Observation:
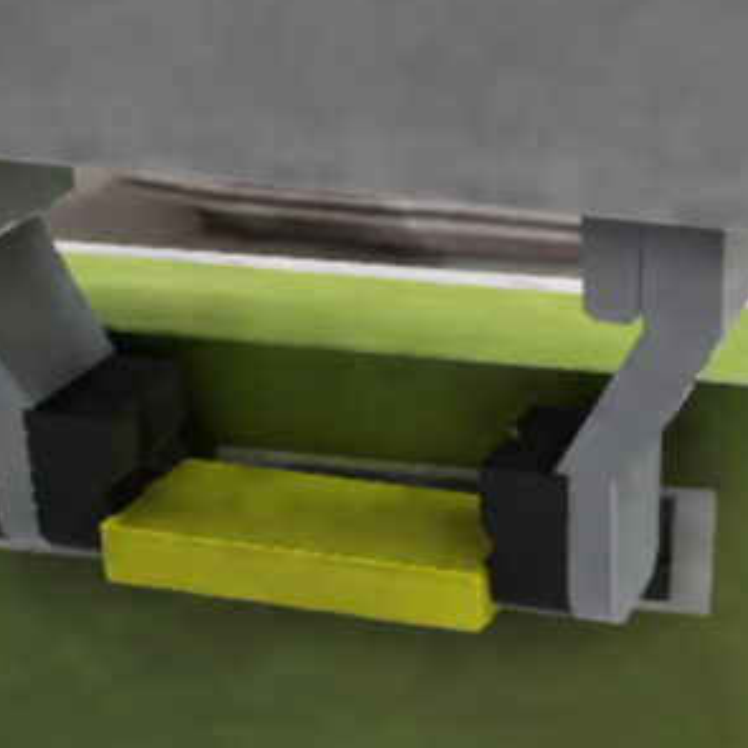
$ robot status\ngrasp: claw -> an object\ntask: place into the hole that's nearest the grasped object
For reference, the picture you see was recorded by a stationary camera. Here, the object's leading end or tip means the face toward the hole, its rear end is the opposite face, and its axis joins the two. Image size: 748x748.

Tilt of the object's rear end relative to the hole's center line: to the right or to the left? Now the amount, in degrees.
left, 7.3 degrees
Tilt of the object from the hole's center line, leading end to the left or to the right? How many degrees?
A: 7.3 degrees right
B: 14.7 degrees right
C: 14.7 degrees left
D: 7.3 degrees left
A
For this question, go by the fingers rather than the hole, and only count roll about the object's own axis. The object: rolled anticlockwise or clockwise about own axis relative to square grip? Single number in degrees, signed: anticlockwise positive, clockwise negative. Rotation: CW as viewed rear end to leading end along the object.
0.1
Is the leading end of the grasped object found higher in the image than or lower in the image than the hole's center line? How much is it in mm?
higher, 5 mm
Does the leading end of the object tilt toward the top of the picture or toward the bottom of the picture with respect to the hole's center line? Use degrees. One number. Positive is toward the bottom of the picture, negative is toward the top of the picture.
-4.1
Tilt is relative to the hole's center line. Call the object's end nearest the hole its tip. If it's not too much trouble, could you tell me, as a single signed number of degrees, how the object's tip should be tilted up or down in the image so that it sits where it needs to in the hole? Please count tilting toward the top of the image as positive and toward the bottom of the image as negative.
-4.1°
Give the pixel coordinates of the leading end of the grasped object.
(358, 506)
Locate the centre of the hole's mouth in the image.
(462, 530)
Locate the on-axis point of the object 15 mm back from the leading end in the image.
(304, 561)
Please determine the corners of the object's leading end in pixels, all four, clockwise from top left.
(180, 456), (539, 501), (540, 558), (185, 511)
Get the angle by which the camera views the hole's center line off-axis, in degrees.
24.1 degrees
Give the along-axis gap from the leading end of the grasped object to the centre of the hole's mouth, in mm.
6 mm
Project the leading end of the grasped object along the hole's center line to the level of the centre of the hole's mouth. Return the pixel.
(372, 489)
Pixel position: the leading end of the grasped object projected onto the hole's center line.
(450, 549)
